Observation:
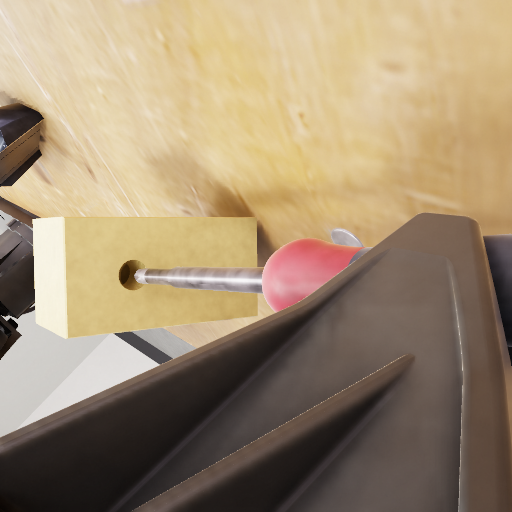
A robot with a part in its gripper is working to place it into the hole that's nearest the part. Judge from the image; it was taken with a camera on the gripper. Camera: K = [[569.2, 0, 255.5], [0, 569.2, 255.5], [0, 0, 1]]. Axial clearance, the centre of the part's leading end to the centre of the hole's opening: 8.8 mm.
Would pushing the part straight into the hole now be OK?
Not yet. Swing the part's rear end 3 deg down in the image and 3 deg towards the camera, pivoting on its leading end. Move the part 2.8 mm away from the camera. Then guide it straight in.
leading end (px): [135, 275]
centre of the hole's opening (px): [133, 275]
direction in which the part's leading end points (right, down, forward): [-0.61, 0.01, 0.79]
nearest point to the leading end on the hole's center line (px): [143, 276]
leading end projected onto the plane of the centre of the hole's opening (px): [125, 274]
